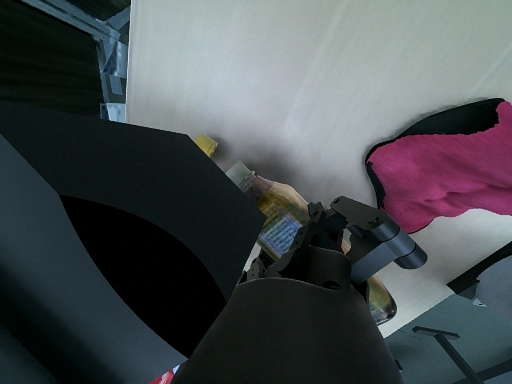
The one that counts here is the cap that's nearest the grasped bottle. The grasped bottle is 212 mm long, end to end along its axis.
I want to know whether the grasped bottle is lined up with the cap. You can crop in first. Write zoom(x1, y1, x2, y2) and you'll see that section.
zoom(190, 110, 310, 230)
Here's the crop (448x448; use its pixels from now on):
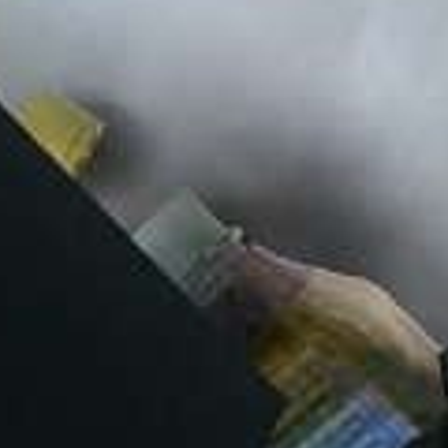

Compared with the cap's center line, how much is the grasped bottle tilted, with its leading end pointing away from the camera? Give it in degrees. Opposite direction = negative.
+16

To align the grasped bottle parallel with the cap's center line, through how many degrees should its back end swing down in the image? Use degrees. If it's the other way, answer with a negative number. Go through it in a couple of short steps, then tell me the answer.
Leading end at x=156, y=221
50 mm back along its center line: x=276, y=342
If it were straight, that would be at x=294, y=304
The difference has a component of 39.8 px down in the image
At about 3.28 px/mm, that's 39.8 / 3.28 = 12.1 mm
Its back end leans asin(12.1 / 50) = 14° that way, so its leading end points up in the image
Answer: -14
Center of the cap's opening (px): x=78, y=168
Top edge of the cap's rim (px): x=100, y=130
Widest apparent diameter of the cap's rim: 87 px
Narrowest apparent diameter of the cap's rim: 6 px
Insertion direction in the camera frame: [-0.83, -0.49, -0.27]
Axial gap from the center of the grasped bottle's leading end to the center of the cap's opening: 26.8 mm
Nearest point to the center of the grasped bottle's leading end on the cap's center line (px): x=156, y=215
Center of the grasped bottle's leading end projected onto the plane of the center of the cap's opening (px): x=73, y=171
